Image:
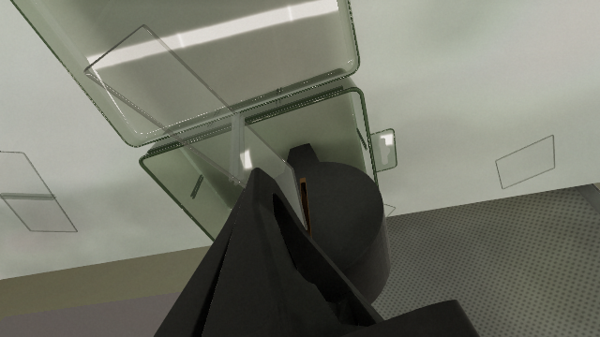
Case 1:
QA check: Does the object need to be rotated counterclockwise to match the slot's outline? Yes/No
No

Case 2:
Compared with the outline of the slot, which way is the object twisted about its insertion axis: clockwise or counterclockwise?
It's twisted counterclockwise.

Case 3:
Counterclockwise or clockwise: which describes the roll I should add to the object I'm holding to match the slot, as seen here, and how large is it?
Clockwise, 4°.

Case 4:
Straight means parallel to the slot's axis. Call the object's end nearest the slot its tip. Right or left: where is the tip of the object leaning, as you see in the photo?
right

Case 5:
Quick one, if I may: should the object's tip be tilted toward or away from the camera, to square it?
Toward

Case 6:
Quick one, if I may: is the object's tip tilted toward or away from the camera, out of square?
Away

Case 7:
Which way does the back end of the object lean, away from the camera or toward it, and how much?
Toward the camera, 5 degrees.
